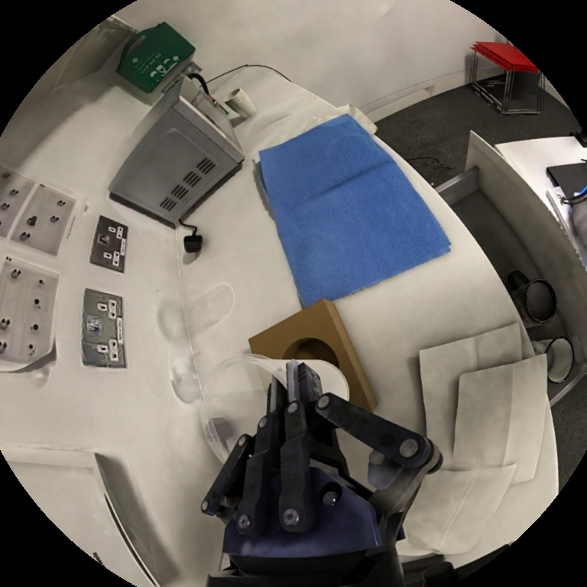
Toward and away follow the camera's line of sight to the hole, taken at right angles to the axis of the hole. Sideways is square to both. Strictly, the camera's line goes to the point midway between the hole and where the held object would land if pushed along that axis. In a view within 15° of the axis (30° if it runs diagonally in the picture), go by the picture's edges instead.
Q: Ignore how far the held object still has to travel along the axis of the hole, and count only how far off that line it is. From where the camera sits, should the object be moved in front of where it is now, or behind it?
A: behind

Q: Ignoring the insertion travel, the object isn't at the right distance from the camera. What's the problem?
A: It's too close to the camera.

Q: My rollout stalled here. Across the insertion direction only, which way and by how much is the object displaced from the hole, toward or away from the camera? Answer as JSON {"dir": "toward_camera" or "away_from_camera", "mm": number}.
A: {"dir": "toward_camera", "mm": 13.1}

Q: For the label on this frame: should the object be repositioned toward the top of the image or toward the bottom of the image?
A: Top
